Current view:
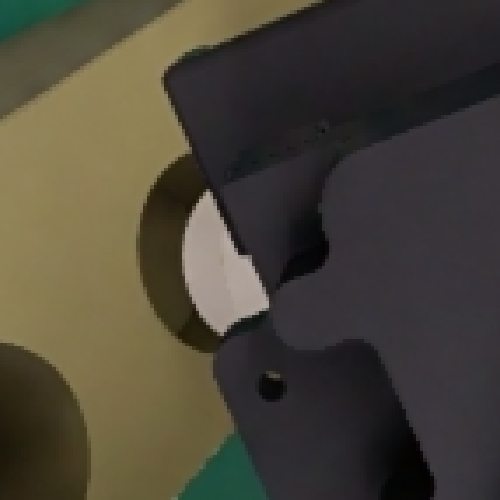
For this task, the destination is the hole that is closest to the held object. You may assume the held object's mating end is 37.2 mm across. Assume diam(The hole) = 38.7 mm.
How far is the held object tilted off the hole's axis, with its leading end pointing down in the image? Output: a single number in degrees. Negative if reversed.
0

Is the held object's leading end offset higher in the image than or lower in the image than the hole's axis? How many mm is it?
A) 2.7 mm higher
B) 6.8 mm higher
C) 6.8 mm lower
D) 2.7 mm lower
D

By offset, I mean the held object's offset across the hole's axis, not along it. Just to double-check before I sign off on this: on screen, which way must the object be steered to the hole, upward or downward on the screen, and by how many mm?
Upward, 2.7 mm

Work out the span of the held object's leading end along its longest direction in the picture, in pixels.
164 px

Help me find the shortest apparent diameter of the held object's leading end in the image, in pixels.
120 px

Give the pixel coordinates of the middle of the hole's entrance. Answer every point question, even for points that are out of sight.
(222, 247)

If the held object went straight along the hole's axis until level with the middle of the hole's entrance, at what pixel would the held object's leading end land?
(232, 260)

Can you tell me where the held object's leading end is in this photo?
(243, 258)

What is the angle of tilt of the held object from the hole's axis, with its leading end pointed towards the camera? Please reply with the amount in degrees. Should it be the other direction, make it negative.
1

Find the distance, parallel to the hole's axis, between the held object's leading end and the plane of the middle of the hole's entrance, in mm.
3.6 mm

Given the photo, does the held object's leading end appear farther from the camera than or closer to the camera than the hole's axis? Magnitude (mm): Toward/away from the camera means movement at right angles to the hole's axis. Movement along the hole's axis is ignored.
farther, 2.1 mm

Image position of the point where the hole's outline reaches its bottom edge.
(235, 353)
